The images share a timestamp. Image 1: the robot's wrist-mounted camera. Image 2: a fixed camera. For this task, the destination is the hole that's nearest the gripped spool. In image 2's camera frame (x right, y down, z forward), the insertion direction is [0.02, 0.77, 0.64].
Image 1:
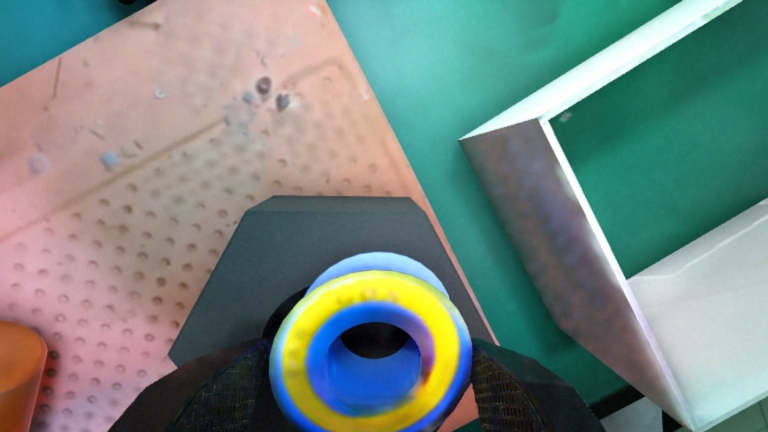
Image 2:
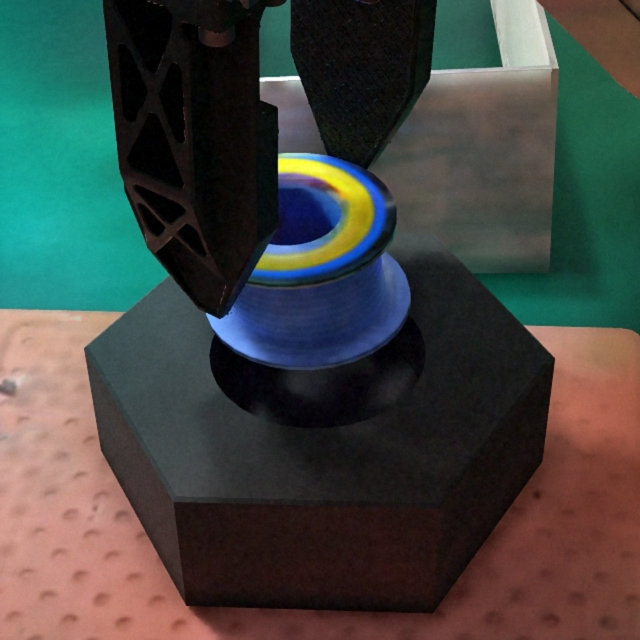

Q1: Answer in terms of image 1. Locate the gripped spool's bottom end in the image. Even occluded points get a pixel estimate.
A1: (375, 324)
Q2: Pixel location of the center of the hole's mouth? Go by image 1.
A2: (338, 351)
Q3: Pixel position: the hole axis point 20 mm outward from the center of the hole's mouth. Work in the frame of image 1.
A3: (332, 404)
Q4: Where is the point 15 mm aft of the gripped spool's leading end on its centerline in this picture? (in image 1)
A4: (378, 356)
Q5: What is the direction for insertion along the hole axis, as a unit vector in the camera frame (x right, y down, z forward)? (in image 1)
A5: [-0.07, -0.20, 0.98]
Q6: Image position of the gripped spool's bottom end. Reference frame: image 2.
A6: (307, 300)
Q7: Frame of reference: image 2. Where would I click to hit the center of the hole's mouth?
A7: (317, 350)
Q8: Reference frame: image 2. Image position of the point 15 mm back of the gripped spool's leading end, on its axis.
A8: (304, 242)
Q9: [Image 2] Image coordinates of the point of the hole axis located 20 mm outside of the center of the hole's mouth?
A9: (315, 272)
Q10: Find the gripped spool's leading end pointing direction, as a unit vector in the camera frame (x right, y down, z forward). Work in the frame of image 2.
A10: [0.04, 0.77, 0.64]
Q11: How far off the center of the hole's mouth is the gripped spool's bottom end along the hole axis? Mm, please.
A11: 1.7 mm
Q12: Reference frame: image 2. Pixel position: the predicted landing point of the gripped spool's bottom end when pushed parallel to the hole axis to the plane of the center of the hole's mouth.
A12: (308, 306)
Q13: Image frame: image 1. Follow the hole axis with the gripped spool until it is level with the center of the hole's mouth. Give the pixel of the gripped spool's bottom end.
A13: (375, 321)
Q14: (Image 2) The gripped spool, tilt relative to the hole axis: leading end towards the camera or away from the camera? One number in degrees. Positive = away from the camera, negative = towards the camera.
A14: 0
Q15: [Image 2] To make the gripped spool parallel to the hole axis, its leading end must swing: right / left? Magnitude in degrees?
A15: 1° left
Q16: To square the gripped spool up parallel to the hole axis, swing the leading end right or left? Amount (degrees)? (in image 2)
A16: 1° left
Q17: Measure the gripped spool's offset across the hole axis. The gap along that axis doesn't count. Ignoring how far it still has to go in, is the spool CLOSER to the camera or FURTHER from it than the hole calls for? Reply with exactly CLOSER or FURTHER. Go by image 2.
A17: FURTHER
